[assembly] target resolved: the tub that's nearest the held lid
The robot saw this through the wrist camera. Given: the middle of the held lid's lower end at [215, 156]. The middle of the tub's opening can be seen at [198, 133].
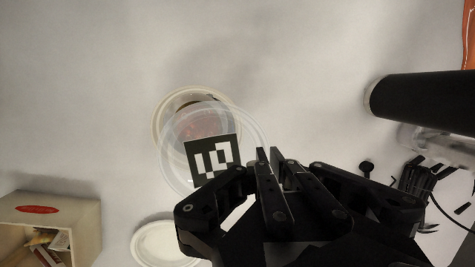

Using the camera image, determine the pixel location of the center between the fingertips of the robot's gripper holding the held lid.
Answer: [265, 155]
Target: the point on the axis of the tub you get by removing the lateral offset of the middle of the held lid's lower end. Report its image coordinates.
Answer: [194, 142]
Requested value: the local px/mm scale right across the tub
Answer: 0.8
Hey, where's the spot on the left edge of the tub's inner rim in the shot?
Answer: [152, 121]
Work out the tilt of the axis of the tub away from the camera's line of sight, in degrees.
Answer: 20°
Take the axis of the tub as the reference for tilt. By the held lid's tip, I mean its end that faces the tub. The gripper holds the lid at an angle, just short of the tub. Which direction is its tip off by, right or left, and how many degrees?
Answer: Right, 4 degrees
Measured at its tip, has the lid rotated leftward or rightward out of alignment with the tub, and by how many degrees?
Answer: Rightward, 4°
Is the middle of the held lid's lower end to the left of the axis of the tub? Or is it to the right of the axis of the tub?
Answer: right
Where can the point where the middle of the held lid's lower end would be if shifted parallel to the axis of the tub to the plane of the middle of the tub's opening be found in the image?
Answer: [216, 145]
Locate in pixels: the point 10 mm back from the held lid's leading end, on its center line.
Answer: [214, 160]
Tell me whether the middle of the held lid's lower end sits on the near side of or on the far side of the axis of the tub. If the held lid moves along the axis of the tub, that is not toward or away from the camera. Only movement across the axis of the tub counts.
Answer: far side
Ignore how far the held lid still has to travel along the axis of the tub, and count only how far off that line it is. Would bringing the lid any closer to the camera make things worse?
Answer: No
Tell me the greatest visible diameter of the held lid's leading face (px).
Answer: 95 px
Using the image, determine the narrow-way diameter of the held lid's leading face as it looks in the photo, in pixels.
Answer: 87 px
